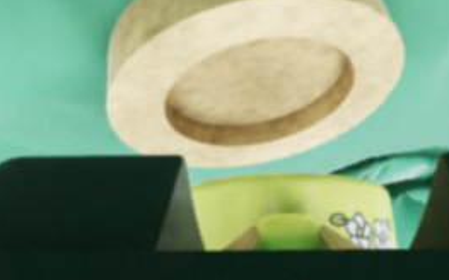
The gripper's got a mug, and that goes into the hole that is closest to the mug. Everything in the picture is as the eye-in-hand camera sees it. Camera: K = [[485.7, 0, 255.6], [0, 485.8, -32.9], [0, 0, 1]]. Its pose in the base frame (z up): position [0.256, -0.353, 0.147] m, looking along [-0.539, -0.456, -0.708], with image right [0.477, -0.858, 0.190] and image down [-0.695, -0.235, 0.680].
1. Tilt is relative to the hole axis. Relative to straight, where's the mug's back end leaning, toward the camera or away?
It's leaning away from the camera.

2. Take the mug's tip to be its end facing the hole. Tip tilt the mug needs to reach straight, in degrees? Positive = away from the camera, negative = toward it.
+11°

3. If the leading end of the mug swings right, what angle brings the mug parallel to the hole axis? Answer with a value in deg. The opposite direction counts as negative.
-12

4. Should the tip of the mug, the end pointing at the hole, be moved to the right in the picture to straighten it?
No

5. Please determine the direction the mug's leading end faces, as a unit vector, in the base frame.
[0.27, -0.06, -0.96]

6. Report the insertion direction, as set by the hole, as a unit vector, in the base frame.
[0.00, 0.00, -1.00]

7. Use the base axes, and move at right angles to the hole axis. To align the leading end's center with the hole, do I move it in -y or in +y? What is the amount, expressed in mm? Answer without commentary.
+y, 3 mm

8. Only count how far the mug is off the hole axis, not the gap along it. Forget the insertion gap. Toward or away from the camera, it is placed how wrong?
Too far away from the camera

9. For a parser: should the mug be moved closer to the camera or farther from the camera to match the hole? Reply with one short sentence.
It should be moved closer to the camera.

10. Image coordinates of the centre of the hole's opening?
(261, 98)

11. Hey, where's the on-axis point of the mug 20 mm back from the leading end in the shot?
(285, 248)

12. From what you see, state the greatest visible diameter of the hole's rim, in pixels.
194 px

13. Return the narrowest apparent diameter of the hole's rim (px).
102 px

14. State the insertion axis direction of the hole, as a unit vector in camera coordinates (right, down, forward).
[-0.19, -0.68, 0.71]

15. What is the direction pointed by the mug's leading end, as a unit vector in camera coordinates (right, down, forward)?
[0.00, -0.83, 0.56]

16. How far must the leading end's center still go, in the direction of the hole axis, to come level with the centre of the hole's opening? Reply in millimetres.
42 mm

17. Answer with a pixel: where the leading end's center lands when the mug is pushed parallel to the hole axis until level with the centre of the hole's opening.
(263, 102)

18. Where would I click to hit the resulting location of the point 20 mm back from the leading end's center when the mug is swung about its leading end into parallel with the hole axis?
(296, 245)

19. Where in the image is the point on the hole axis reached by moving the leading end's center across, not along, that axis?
(282, 188)

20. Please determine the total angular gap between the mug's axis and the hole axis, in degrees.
16°
